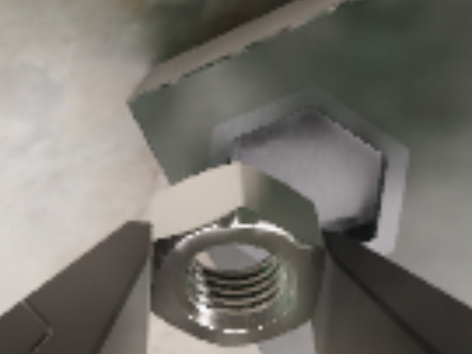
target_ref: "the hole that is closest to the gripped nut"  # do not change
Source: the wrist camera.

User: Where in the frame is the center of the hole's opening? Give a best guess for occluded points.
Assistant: (303, 189)
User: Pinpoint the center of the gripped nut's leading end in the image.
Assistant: (230, 229)
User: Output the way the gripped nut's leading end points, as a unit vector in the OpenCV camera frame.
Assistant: [0.05, -0.52, 0.85]
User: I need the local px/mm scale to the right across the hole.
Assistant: 5.6
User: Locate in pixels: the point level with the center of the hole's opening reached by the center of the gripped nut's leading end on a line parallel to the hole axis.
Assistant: (245, 168)
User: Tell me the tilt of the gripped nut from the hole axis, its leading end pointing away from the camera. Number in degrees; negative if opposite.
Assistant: -11
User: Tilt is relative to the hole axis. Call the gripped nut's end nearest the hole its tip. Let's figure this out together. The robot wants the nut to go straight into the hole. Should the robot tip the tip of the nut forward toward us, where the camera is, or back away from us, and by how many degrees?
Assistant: Back away from us, 11 degrees.
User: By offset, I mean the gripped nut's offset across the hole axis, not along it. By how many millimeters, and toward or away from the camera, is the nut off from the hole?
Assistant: 2.5 mm toward the camera.
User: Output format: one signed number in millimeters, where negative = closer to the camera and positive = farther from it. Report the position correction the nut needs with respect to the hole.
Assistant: 2.5
